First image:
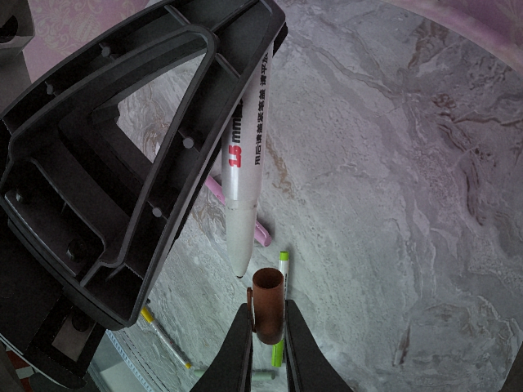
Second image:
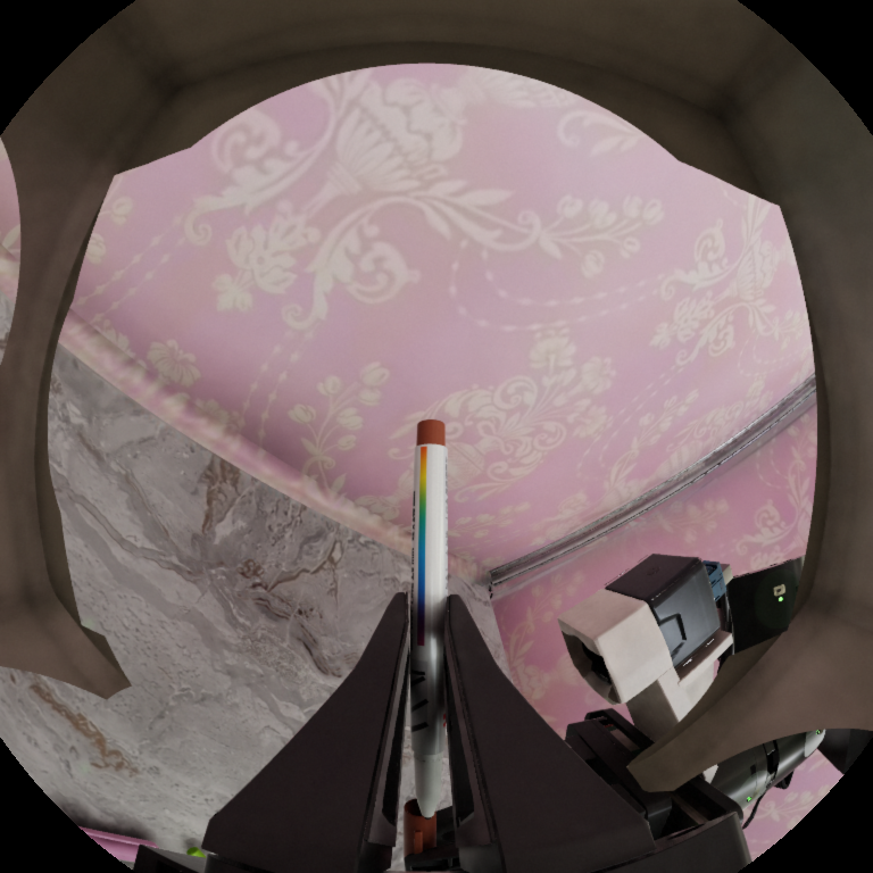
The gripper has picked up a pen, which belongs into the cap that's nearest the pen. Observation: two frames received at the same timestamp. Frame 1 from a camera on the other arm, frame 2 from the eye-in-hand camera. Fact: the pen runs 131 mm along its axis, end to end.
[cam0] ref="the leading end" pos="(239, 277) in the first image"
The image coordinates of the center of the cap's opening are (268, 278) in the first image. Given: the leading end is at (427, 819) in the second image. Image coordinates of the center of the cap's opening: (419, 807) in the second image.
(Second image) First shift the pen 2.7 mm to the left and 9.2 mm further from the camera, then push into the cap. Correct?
No. Swing the pen's tail end 6° nearer to the camera, pivoting on its leading end. Then make that move, and guide it straight in.
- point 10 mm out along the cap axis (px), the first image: (267, 256)
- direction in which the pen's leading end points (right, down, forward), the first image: [-0.07, 0.88, 0.47]
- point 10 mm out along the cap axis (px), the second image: (419, 789)
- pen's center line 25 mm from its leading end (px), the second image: (427, 764)
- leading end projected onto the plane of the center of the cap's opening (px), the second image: (427, 824)
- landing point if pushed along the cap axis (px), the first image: (240, 283)
